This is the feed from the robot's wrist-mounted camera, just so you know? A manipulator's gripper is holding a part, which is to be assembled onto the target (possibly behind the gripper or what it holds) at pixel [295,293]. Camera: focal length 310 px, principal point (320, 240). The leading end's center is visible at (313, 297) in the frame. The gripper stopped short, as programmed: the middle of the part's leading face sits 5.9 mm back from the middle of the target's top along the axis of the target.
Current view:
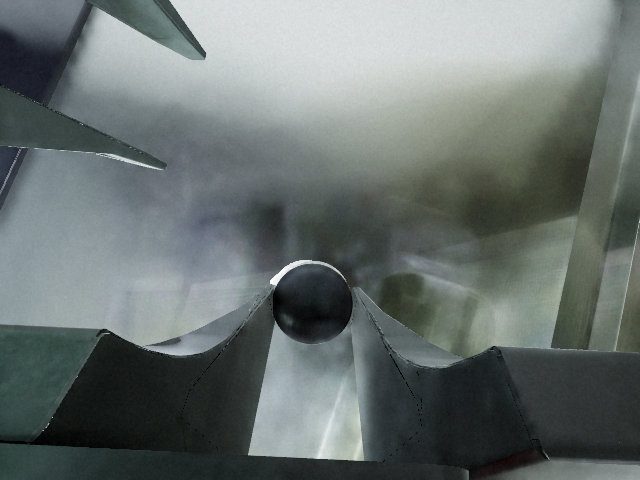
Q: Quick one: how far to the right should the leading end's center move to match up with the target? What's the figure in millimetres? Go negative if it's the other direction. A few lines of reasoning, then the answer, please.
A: Leading end at (313, 297), target at (295, 293)
Gap along the axis ≈ 5.9 mm
Pushed straight on, it lands at (315, 297)
Its miss has a component of 19.4 px to the right
Scale that way ≈ 1.87 px/mm
Offset = 19.4 / 1.87 = 10.4 mm
Answer: -10.4
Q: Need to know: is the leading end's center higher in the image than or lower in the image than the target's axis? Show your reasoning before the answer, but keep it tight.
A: Leading end at (313, 297), target at (295, 293)
Gap along the axis ≈ 5.9 mm
Pushed straight on, it lands at (315, 297)
Its miss has a component of 3.9 px toward the bottom of the picture
Scale that way ≈ 1.93 px/mm
Offset = 3.9 / 1.93 = 2.0 mm
Answer: Lower
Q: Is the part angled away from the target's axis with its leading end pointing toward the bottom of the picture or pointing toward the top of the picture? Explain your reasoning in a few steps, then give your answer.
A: Leading end at (313, 297)
10 mm back along its center line: (312, 300)
If it were straight, that would be at (310, 297)
The difference has a component of 3.3 px toward the bottom of the picture
At about 2.16 px/mm, that's 3.3 / 2.16 = 1.5 mm
Its tail end leans asin(1.5 / 10) = 9° that way, so its leading end points toward the top of the picture
Answer: Up
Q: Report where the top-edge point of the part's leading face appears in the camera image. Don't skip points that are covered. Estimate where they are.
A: (313, 260)
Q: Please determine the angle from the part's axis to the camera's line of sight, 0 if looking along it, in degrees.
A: 10°
